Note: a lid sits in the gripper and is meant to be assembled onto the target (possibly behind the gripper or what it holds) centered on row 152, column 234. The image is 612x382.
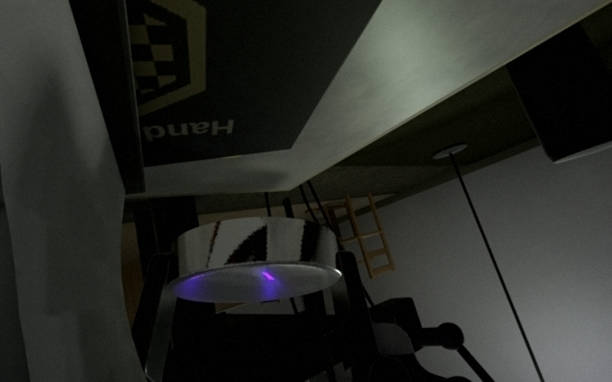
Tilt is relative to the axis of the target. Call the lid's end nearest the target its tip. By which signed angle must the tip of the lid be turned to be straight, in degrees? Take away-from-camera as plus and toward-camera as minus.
-14°
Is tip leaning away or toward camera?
away
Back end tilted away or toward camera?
toward
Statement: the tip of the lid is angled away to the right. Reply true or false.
true
